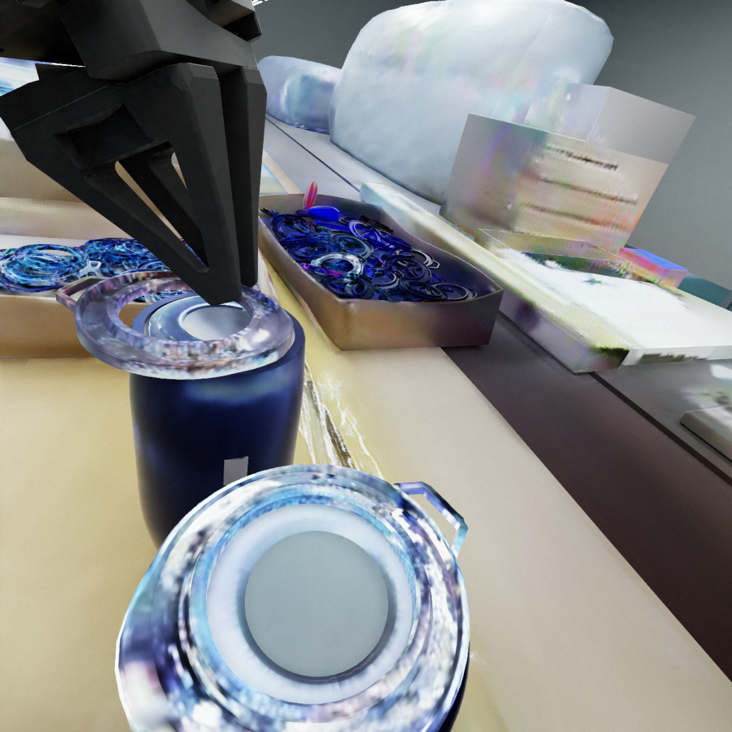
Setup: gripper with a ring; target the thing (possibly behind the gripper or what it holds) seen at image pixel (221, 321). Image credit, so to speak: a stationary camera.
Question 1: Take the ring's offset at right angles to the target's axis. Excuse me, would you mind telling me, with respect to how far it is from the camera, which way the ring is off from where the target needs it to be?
Too near the camera
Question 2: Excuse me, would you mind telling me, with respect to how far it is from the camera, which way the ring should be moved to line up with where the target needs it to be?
Farther from the camera
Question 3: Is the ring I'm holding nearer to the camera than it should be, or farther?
It's nearer than it should be.
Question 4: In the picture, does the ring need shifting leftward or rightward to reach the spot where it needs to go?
It needs shifting rightward.
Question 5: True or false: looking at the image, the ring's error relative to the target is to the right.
False
